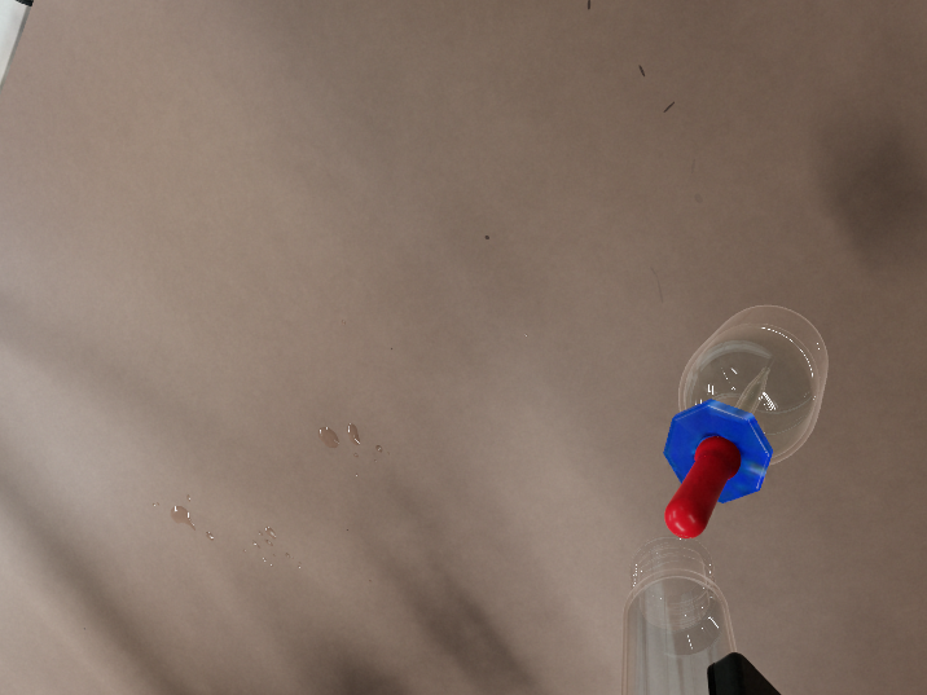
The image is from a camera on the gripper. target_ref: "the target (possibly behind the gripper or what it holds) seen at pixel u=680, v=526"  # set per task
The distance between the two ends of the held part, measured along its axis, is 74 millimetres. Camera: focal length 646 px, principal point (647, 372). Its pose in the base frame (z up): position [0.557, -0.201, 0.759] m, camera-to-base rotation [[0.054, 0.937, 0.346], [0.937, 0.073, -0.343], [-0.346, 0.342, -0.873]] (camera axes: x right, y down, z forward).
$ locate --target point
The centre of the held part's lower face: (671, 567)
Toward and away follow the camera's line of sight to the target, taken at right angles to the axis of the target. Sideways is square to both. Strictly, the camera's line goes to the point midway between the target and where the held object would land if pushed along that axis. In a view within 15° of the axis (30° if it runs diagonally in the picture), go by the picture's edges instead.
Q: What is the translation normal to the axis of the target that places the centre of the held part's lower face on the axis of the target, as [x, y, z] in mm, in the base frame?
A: [-8.8, 0.8, 0.0]
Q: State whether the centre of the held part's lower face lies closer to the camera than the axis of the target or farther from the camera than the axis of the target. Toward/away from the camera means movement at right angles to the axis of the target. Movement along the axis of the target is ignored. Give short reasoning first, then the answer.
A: Leading end at (671, 567), target at (680, 526)
Gap along the axis ≈ 7.3 mm
Pushed straight on, it lands at (679, 552)
Its miss has a component of 23.0 px farther from the camera
Scale that way ≈ 2.77 px/mm
Offset = 23.0 / 2.77 = 8.3 mm
Final answer: Farther
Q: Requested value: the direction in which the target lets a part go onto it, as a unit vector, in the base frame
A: [0.00, 0.00, -1.00]
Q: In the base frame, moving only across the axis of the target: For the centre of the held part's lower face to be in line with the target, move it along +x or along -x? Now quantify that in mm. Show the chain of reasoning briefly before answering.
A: Move right ≈ -3.0 mm, along [0.42, 0.91, 0.00]
Move farther from the camera ≈ -8.3 mm, along [0.91, -0.42, 0.00]
x: -3.0 × 0.42 + -8.3 × 0.91 = -8.8 mm
Final answer: -x, 8.8 mm
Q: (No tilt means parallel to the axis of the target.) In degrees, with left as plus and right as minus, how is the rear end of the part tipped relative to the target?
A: -20°
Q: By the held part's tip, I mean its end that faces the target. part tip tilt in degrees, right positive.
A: -20
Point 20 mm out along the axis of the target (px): (657, 569)
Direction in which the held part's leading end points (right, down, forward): [-0.02, -0.37, 0.93]
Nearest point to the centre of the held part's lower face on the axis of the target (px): (672, 541)
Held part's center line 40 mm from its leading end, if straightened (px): (615, 675)
